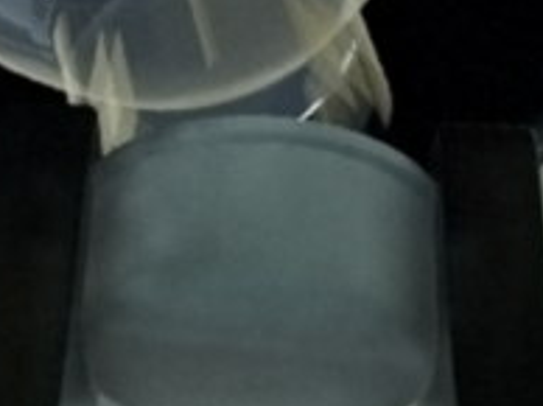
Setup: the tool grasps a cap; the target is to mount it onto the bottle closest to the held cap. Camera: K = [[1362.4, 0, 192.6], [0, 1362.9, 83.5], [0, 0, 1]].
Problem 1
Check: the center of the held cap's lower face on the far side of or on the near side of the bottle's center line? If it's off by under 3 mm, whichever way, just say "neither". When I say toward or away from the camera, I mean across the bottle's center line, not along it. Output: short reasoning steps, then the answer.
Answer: Leading end at (259, 225), bottle at (239, 144)
Gap along the axis ≈ 6.6 mm
Pushed straight on, it lands at (240, 158)
Its miss has a component of 13.9 px to the far side
Scale that way ≈ 7.26 px/mm
Offset = 13.9 / 7.26 = 1.9 mm
Answer: neither
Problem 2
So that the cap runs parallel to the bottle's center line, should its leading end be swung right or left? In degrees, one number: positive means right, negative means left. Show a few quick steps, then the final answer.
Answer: Leading end at (259, 225)
10 mm back along its center line: (255, 342)
If it were straight, that would be at (291, 337)
The difference has a component of 35.6 px left
At about 13.69 px/mm, that's 35.6 / 13.69 = 2.6 mm
Its tail end leans asin(2.6 / 10) = 15° that way, so its leading end points right
Answer: -15
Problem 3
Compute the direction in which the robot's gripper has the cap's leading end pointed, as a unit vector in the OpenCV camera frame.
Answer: [0.06, -0.79, 0.61]
